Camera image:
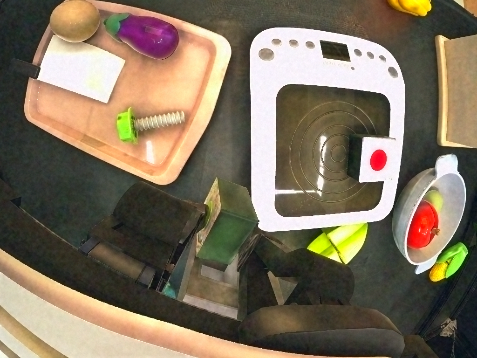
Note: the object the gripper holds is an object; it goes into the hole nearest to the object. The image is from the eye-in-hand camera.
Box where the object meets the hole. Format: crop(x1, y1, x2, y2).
crop(120, 170, 280, 330)
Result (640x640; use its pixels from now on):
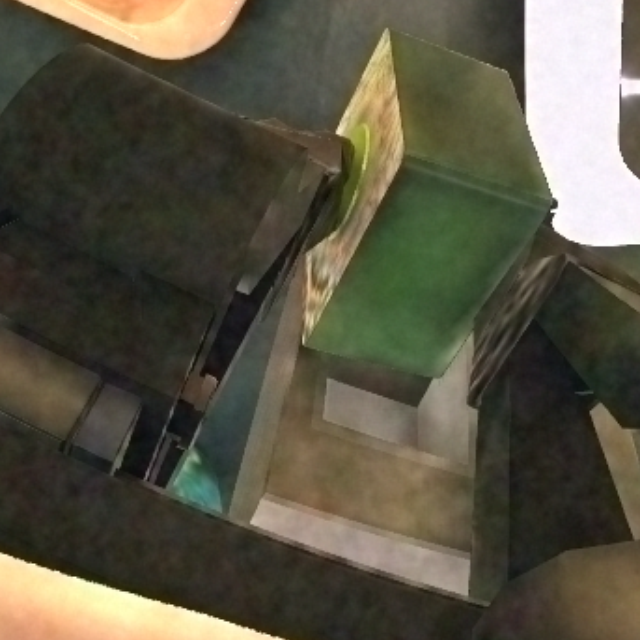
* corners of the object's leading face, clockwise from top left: (304, 198), (414, 233), (436, 384), (301, 351)
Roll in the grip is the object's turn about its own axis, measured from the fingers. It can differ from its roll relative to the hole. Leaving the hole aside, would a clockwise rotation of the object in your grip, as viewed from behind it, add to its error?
No
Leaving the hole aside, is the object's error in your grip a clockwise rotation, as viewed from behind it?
No
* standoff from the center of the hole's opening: 8 mm
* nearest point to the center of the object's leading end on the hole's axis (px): (420, 328)
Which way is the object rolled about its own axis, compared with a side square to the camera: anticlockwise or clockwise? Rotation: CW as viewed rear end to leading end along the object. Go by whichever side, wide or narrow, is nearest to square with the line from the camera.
anticlockwise
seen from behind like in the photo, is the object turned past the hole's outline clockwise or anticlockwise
anticlockwise
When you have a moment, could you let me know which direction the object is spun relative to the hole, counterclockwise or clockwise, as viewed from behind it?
Counterclockwise
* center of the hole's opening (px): (401, 366)
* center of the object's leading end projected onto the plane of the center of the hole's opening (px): (347, 323)
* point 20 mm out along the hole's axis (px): (449, 271)
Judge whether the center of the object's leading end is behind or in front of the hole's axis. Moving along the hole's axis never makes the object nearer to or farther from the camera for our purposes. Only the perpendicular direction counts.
behind
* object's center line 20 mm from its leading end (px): (414, 195)
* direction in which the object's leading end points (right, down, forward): [-0.44, 0.83, 0.35]
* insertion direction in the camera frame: [-0.40, 0.88, 0.24]
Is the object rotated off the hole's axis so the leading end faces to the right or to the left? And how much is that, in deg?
3.6° left
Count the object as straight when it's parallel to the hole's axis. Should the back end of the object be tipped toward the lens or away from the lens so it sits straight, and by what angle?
Away from the lens, 6.1°
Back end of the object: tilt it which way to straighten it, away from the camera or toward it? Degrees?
Away from the camera, 6.1°
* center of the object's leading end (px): (364, 285)
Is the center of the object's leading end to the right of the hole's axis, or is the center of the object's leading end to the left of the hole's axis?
left
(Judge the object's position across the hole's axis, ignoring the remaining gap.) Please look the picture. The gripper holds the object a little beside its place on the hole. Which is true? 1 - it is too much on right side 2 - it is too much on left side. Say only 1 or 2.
2
